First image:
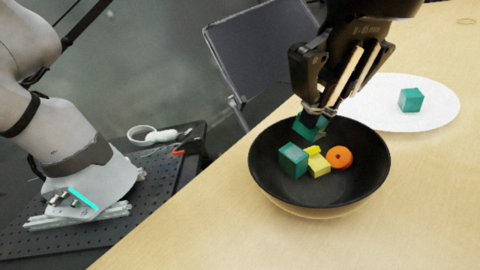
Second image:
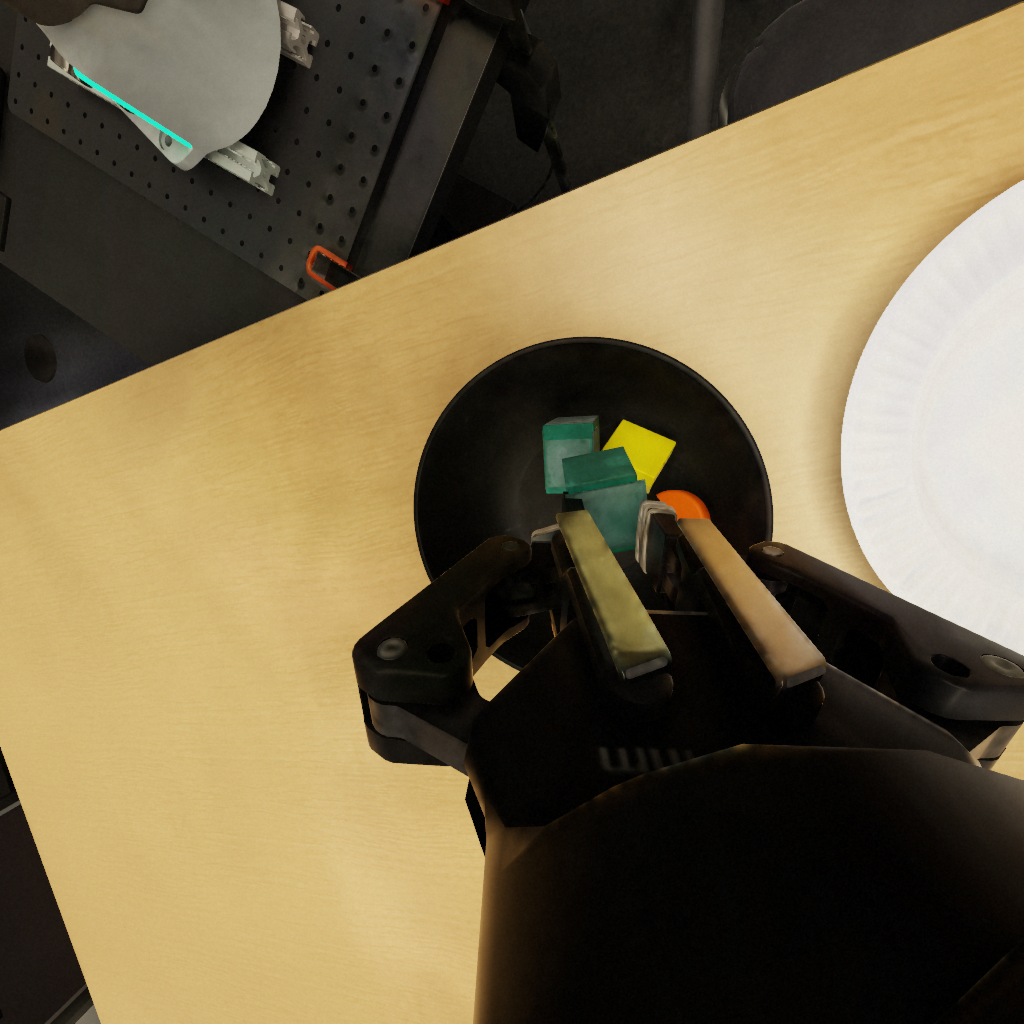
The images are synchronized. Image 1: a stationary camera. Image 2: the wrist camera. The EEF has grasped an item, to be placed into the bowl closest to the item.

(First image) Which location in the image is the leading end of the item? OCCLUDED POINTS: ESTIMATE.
(306, 132)
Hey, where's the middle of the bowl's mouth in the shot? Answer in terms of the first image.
(310, 149)
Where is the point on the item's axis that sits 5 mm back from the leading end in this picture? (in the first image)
(307, 129)
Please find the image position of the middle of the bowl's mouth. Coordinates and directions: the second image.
(570, 524)
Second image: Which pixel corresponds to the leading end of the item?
(597, 487)
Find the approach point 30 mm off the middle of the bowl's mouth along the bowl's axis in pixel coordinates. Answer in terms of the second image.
(558, 538)
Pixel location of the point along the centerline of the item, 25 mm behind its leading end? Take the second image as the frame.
(605, 515)
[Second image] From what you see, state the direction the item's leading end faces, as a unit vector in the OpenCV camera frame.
[0.05, -0.49, 0.87]
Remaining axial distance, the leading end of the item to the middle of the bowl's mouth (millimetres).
11.0 mm
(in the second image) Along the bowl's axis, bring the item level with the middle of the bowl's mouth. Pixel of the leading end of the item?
(600, 484)
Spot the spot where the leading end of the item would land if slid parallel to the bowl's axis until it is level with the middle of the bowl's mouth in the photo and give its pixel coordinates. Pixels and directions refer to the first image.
(306, 138)
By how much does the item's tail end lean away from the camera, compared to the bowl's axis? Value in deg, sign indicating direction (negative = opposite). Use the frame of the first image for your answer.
-5
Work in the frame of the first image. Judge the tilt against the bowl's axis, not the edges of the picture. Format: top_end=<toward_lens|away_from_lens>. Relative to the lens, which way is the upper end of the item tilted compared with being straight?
top_end=toward_lens
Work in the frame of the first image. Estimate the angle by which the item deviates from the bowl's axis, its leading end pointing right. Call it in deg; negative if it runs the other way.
-24
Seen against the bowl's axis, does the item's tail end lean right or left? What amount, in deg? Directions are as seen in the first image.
Right, 24 degrees
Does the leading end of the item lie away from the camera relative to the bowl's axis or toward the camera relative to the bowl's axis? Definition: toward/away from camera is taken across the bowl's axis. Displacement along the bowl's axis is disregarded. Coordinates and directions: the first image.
Away
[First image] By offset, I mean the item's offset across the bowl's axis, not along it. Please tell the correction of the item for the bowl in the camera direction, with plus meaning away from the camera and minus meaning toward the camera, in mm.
-23.3 mm
